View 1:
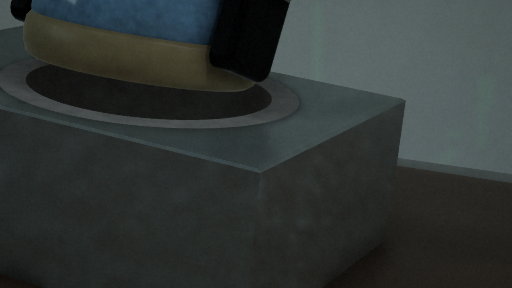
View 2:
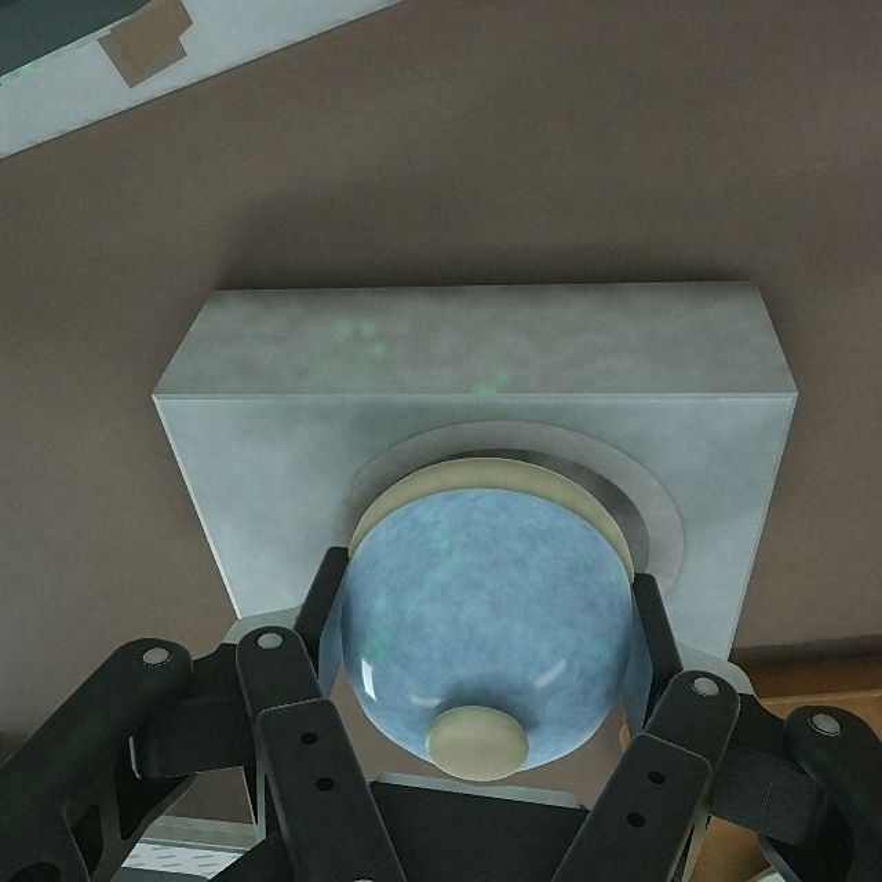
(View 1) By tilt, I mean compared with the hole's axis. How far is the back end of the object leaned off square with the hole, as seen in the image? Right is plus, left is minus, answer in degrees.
4°
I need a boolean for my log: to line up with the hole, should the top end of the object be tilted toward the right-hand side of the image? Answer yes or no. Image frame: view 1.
no
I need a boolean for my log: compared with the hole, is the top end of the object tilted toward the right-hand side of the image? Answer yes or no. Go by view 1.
yes
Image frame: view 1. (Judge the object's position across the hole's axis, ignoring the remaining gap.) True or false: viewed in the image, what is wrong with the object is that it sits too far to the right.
False
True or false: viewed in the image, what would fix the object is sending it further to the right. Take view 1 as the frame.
True
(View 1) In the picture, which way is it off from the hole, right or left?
left
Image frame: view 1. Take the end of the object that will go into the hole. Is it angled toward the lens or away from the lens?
Toward the lens
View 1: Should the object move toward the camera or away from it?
toward
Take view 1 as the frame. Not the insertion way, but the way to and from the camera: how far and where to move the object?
2 mm closer to the camera
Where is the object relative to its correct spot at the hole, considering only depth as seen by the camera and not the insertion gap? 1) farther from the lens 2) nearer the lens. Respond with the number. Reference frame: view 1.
1
